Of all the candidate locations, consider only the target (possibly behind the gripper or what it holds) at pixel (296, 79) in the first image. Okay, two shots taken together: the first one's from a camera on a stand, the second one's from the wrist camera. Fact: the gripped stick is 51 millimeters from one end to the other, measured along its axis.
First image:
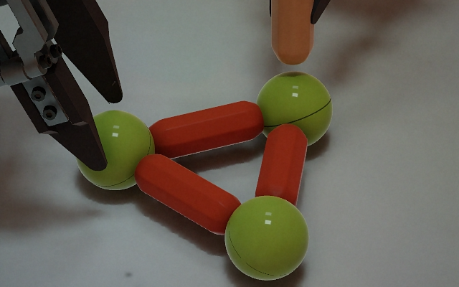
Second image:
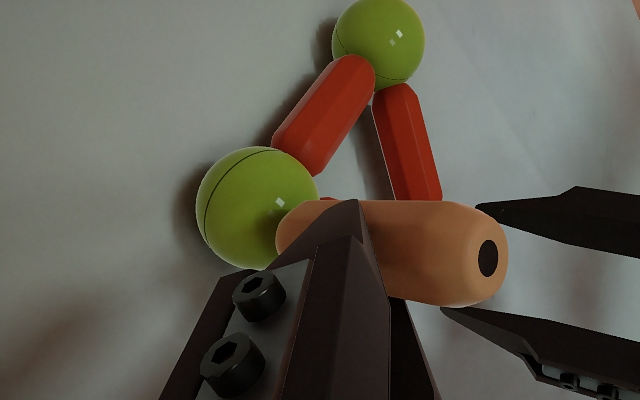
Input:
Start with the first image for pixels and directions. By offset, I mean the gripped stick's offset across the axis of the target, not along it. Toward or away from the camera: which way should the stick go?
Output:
Toward the camera

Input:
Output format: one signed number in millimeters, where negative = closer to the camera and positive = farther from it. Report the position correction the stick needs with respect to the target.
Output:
-10.0

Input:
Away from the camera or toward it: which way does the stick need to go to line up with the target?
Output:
toward

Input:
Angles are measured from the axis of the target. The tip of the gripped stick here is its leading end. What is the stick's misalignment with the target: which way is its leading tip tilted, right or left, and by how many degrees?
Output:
Right, 3 degrees

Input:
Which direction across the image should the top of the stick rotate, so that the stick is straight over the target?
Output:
Right

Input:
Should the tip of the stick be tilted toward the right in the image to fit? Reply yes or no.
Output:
no

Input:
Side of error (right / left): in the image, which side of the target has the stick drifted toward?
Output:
Left

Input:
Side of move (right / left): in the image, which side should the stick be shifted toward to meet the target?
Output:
Right

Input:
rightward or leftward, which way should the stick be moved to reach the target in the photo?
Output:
rightward

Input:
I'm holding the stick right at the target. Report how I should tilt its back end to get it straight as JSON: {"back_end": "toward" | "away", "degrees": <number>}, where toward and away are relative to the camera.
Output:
{"back_end": "toward", "degrees": 6}
